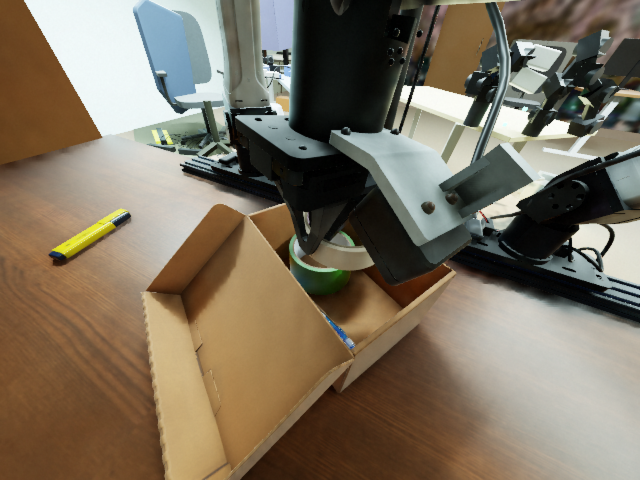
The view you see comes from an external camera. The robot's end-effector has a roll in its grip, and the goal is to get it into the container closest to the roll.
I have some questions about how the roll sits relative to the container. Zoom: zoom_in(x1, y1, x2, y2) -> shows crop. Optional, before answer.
zoom_in(160, 100, 530, 470)
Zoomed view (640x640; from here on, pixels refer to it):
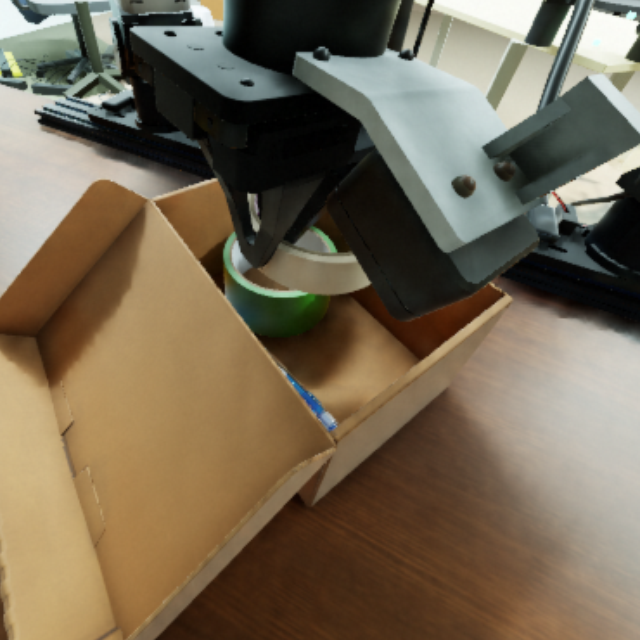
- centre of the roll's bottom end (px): [316, 236]
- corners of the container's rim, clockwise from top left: [153, 202], [302, 154], [503, 297], [329, 435]
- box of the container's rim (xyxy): [153, 154, 503, 435]
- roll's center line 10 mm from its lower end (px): [318, 223]
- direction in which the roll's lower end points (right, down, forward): [-0.08, 0.72, 0.69]
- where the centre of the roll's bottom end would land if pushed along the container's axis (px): [314, 246]
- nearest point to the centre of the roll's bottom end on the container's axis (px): [313, 234]
